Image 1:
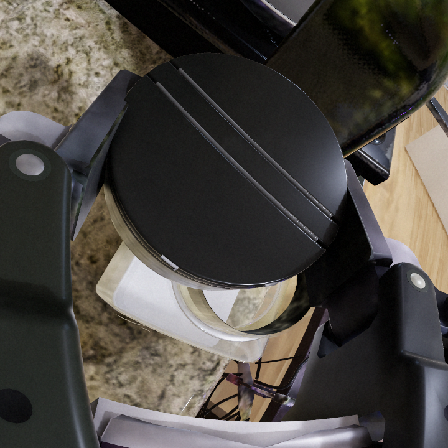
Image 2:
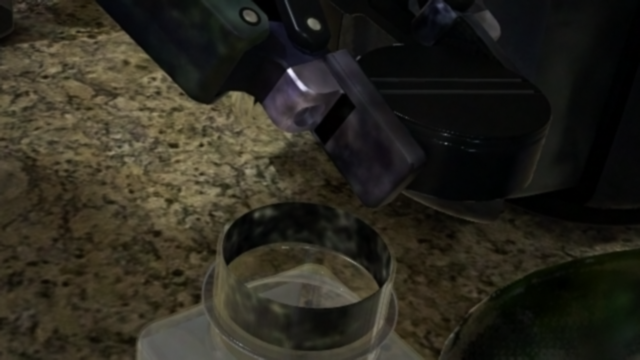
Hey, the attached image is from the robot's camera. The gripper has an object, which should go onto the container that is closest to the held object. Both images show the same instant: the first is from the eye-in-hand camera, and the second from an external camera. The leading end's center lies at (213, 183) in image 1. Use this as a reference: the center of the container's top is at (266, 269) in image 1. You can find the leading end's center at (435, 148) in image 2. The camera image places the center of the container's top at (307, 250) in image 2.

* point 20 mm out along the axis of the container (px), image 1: (300, 264)
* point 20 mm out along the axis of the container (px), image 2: (316, 193)
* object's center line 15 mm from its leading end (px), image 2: (448, 101)
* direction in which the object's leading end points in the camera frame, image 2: [-0.17, 0.84, 0.51]
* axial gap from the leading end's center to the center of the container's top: 28 mm
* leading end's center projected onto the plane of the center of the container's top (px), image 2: (418, 227)
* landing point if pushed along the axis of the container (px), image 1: (181, 206)
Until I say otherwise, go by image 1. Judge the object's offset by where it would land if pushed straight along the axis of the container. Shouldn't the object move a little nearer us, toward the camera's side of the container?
No
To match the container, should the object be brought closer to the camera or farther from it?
Farther
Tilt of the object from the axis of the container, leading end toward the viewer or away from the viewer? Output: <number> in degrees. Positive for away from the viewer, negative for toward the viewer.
2
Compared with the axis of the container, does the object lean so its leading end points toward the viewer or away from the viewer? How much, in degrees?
2° away
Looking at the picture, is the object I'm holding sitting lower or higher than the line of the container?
higher
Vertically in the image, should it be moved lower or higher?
Lower
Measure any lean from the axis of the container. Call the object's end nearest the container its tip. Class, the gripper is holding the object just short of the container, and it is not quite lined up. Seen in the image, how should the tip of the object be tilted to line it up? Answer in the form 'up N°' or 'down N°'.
up 2°
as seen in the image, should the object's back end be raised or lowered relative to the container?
it should be lowered.
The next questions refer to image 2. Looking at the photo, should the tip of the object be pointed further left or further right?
It should be pointed further right.
